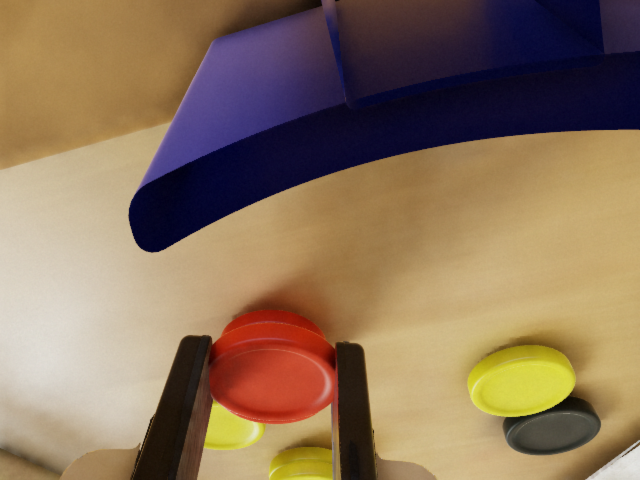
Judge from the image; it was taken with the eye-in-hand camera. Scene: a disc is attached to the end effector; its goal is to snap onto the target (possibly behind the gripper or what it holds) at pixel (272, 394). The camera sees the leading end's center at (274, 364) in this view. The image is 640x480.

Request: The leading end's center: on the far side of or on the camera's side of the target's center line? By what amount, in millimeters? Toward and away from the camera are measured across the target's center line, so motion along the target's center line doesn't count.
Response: 19.4 mm to the camera's side
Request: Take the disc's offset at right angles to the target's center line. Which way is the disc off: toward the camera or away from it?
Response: Toward the camera, 19.4 mm.
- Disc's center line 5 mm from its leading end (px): (272, 383)
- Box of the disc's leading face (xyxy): [206, 320, 341, 402]
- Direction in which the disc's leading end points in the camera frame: [0.00, -0.64, 0.77]
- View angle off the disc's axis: 54°
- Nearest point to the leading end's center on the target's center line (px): (271, 409)
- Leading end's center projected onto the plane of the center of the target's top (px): (275, 350)
